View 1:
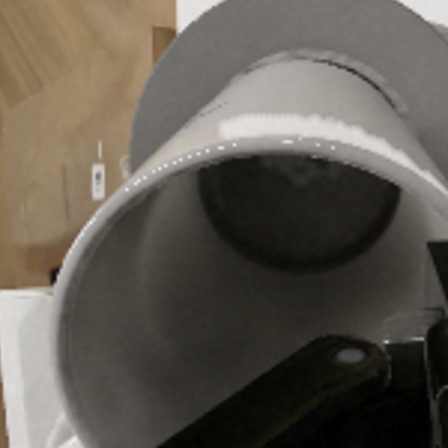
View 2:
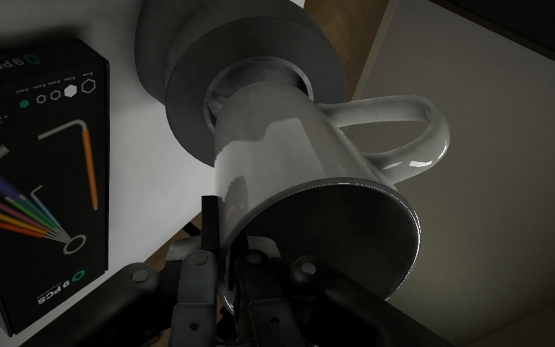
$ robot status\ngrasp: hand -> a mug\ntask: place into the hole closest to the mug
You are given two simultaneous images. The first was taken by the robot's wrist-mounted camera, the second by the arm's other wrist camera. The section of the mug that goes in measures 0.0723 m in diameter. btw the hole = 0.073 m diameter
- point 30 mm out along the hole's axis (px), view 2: (267, 133)
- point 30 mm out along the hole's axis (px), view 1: (302, 168)
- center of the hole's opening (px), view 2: (259, 107)
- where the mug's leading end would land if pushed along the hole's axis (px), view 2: (260, 107)
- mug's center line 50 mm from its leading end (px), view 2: (282, 169)
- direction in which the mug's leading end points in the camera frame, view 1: [-0.02, -0.41, 0.91]
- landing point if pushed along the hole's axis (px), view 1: (306, 162)
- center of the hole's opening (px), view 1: (307, 161)
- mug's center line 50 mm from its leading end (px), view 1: (295, 222)

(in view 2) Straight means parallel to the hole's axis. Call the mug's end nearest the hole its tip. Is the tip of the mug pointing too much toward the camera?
No

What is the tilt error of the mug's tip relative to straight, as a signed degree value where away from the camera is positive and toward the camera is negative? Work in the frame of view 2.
+11.6°
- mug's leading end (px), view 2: (267, 131)
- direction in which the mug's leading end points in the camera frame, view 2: [-0.19, -0.52, 0.83]
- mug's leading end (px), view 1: (300, 168)

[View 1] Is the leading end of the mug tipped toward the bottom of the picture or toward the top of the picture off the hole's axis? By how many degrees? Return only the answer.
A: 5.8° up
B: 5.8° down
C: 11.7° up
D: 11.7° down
C
